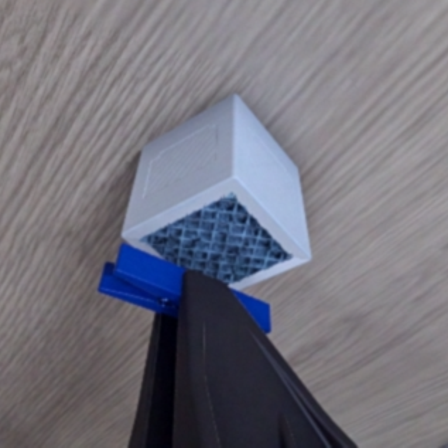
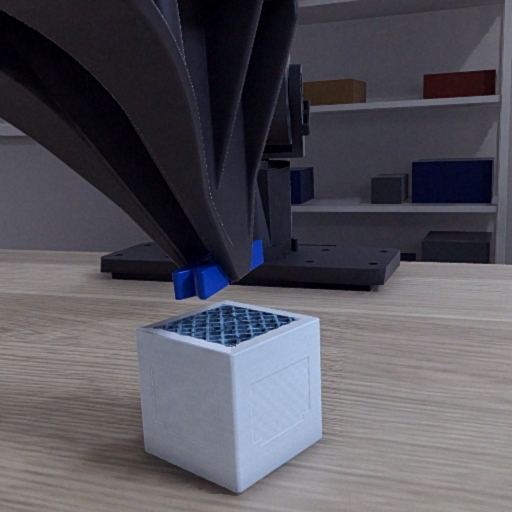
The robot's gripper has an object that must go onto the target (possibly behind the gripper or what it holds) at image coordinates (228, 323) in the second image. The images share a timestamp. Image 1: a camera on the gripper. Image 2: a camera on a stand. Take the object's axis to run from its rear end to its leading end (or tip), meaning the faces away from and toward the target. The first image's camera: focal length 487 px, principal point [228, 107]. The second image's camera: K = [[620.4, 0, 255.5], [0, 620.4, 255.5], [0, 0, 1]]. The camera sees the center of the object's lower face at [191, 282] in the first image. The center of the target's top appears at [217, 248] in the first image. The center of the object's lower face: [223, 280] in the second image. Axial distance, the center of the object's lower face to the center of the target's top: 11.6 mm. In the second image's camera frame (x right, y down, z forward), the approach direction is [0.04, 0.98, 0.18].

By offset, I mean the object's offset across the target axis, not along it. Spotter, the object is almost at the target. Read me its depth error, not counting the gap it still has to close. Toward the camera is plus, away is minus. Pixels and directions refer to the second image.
-6.3 mm
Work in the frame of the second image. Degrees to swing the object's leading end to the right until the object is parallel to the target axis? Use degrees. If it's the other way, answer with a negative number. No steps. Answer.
-3
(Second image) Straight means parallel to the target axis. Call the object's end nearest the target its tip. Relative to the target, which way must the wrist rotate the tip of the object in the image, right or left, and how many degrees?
Left, 3 degrees
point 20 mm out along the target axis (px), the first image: [214, 313]
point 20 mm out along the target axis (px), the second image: [224, 256]
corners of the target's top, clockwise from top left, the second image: [132, 329], [225, 299], [321, 317], [231, 355]
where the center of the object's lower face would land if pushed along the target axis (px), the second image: [225, 317]
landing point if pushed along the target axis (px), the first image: [195, 246]
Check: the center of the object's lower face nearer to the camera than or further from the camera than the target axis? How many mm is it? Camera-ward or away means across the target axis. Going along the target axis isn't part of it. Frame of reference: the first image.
0.0 mm
